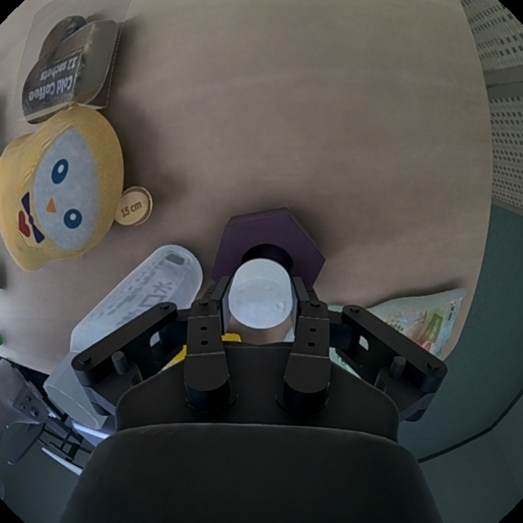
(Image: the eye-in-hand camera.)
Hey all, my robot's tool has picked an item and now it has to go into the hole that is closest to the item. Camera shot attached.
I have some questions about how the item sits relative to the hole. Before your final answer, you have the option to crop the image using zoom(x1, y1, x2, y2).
zoom(230, 220, 340, 330)
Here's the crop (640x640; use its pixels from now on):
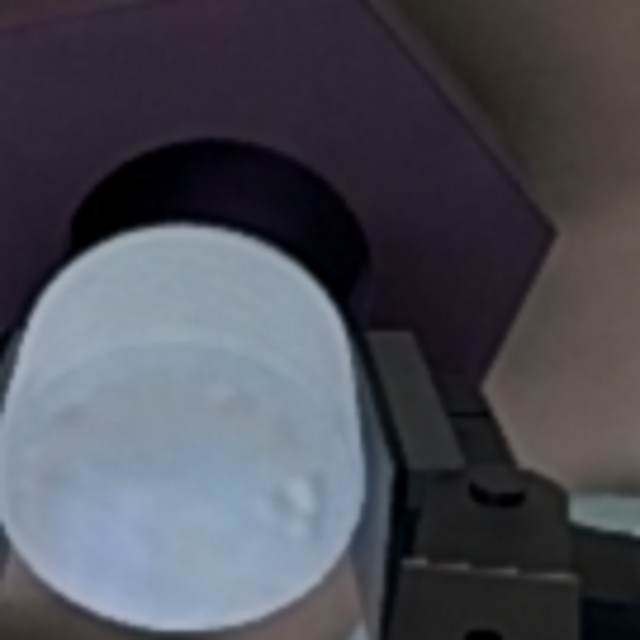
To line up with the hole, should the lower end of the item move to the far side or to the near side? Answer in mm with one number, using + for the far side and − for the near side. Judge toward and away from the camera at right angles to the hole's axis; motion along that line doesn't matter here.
-4.5
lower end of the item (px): (186, 370)
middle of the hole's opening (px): (214, 289)
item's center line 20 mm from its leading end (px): (178, 470)
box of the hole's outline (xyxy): [55, 139, 374, 426]
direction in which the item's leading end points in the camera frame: [0.05, -0.43, 0.90]
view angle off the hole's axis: 26°
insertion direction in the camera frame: [0.05, -0.41, 0.91]
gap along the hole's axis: 12.1 mm
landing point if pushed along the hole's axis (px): (191, 320)
